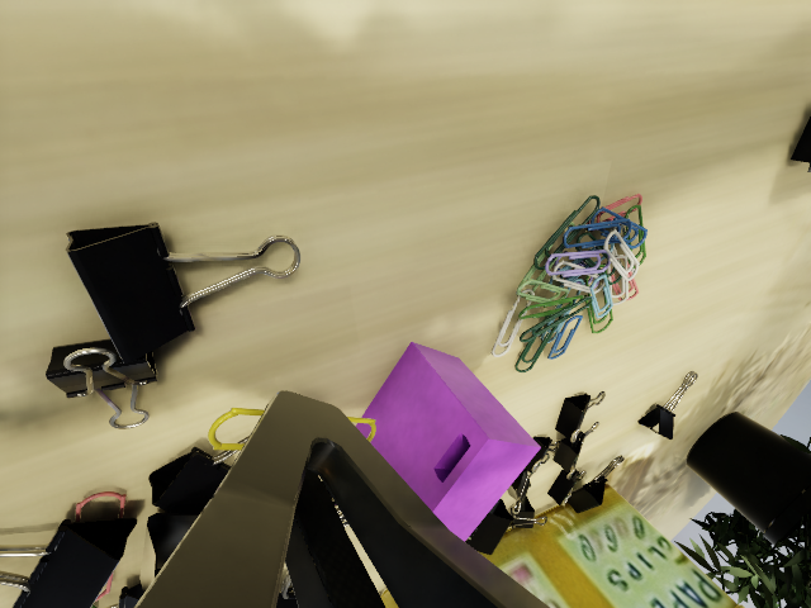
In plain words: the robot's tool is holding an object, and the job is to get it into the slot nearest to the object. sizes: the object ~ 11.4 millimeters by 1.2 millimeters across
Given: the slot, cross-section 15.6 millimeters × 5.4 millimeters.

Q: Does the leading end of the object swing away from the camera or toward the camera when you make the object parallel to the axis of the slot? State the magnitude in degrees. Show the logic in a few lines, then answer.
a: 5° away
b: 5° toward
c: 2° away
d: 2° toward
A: If it were straight, the object would be seen about 52° from end-on
It's seen about 47° from end-on
Its tail end leans 52 - 47 = 5° toward the camera, so its leading end points away from the camera
Answer: b
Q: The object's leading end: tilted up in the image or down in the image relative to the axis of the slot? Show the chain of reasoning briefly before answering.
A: Leading end at (372, 437)
30 mm back along its center line: (265, 433)
If it were straight, that would be at (260, 422)
The difference has a component of 10.0 px down in the image
At about 5.16 px/mm, that's 10.0 / 5.16 = 1.9 mm
Its tail end leans asin(1.9 / 30) = 4° that way, so its leading end points up in the image
Answer: up
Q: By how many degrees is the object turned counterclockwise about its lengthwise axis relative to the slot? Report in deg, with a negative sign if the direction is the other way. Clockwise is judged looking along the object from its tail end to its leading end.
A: 3
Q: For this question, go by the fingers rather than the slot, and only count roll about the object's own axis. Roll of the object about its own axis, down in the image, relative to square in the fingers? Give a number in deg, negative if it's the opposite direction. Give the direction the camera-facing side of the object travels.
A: -3
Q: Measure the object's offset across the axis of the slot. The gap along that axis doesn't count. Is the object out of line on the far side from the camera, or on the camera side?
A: On the far side from the camera, 2.4 mm.
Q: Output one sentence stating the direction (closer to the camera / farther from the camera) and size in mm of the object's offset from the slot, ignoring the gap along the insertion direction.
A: The object is 2.4 mm farther from the camera.
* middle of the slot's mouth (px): (451, 457)
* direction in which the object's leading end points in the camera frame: [0.67, 0.27, 0.69]
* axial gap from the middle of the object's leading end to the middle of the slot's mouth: 28.1 mm
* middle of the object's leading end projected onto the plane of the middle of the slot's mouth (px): (446, 447)
